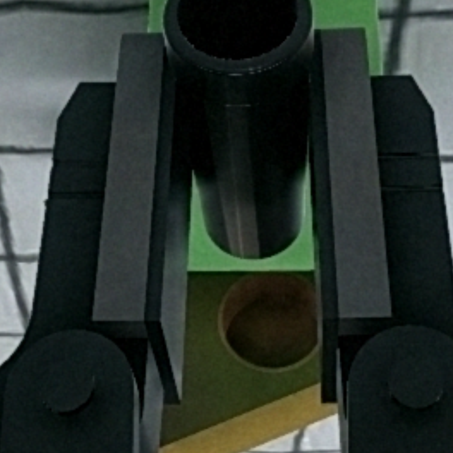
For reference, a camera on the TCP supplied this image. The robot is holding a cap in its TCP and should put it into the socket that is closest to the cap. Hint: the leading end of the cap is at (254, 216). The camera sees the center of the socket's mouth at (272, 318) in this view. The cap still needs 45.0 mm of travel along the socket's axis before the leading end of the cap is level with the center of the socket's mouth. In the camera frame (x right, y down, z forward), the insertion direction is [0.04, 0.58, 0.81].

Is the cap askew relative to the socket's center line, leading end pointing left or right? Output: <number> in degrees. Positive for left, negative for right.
0
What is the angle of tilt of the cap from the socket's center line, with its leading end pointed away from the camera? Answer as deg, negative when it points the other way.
-2
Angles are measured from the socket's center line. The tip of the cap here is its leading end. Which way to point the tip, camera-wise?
Away from the camera.
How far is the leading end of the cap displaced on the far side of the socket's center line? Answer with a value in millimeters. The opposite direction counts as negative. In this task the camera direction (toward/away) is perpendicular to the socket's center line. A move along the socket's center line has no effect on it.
-4.3
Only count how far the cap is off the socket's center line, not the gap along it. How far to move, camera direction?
4.3 mm away from the camera.
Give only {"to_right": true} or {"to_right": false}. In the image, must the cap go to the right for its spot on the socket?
{"to_right": true}
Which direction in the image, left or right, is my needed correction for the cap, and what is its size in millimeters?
Right, 1.9 mm
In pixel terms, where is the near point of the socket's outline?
(275, 368)
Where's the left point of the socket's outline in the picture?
(222, 321)
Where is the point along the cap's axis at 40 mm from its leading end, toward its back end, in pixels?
(238, 31)
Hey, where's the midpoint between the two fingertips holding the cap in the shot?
(247, 122)
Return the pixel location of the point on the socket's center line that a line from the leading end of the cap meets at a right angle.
(266, 187)
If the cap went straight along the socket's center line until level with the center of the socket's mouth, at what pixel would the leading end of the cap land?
(262, 343)
